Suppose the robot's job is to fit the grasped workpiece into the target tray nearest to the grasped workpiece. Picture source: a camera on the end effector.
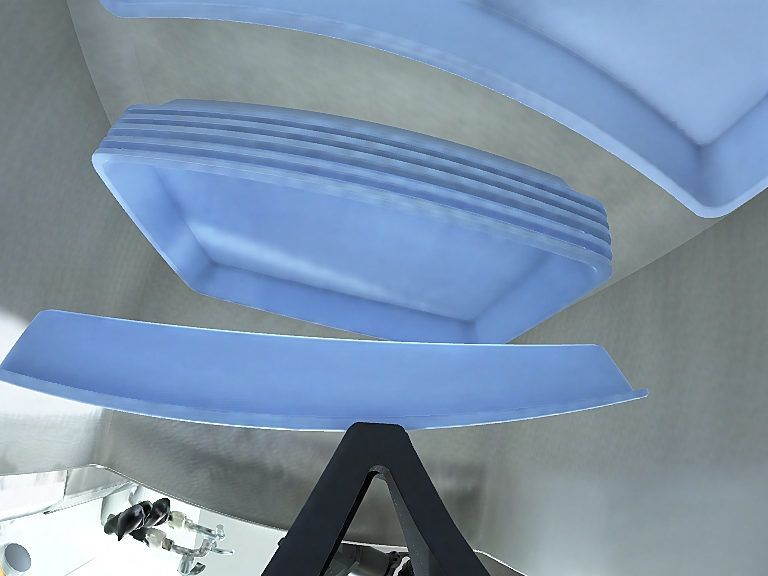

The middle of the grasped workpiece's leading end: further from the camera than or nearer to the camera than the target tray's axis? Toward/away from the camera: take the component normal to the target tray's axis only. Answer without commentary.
Nearer
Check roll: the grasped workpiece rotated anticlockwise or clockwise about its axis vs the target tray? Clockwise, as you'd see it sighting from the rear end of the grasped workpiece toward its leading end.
Clockwise
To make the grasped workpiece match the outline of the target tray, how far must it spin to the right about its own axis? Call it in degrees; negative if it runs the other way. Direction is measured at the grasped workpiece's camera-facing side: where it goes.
-9
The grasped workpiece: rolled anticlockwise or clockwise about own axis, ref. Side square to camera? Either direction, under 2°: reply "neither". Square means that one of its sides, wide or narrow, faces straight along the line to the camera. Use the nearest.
Clockwise
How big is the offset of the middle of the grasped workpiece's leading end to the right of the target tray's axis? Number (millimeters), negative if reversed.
12.8
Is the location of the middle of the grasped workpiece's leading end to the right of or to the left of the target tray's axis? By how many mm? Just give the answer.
12.8 mm right
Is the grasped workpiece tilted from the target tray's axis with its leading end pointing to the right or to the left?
Left
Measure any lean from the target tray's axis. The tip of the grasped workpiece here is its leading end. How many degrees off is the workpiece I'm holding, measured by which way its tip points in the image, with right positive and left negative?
-12°
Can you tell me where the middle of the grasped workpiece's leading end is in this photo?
x=327, y=372
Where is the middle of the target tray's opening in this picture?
x=328, y=283
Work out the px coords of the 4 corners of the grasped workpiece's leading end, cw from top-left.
x=33, y=304, x=608, y=342, x=460, y=387, x=159, y=373
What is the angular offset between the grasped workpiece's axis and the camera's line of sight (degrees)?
82
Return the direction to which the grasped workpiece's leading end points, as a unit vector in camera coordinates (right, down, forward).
[-0.02, -0.93, 0.38]
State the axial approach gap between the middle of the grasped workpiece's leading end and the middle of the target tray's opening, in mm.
59.1
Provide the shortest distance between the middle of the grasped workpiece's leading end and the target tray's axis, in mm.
19.9
